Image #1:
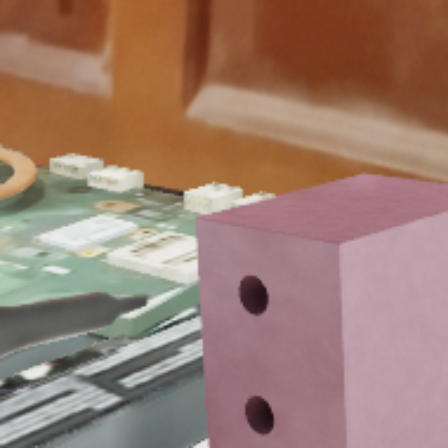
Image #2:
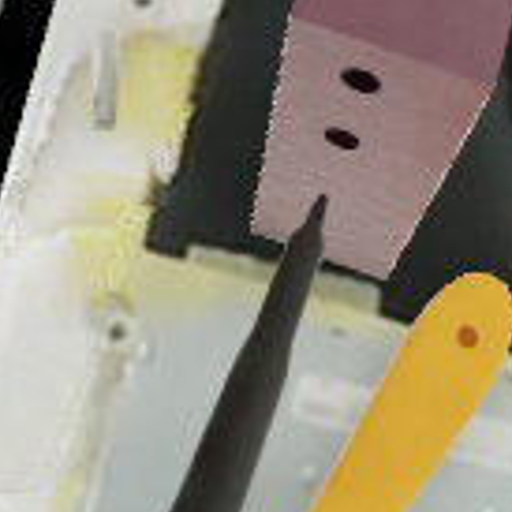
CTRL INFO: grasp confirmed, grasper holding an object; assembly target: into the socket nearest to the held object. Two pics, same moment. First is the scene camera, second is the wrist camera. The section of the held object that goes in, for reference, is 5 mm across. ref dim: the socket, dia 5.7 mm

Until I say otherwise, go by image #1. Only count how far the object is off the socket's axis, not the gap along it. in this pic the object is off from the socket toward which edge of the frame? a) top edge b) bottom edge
a
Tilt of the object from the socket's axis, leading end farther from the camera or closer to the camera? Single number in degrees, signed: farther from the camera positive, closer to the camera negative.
2
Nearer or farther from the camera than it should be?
nearer
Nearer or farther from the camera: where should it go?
farther
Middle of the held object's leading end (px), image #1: (144, 301)
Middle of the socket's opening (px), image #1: (253, 295)
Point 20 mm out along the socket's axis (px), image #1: (144, 330)
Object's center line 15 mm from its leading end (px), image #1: (50, 320)
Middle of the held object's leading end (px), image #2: (323, 196)
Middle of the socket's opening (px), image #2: (360, 81)
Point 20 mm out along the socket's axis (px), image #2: (316, 206)
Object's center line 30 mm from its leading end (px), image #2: (243, 415)
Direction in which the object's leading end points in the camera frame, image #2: [0.36, -0.87, 0.34]
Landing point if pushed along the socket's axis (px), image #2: (369, 67)
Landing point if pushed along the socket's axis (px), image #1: (254, 267)
